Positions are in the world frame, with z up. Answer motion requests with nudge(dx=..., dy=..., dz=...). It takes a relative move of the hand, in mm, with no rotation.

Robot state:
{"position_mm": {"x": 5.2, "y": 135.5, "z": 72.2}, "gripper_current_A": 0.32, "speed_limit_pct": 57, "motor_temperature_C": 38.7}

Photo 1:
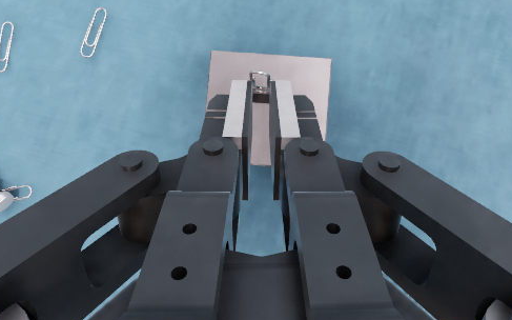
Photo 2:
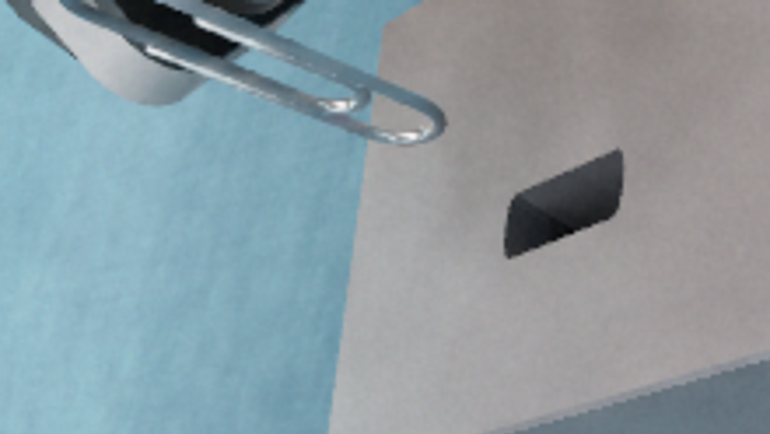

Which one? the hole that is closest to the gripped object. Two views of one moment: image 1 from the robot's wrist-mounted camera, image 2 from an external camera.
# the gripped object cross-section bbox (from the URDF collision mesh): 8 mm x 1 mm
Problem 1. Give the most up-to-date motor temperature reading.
38.7 C
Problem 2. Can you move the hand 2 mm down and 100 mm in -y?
nudge(dx=0.0, dy=-100.0, dz=-2.0)
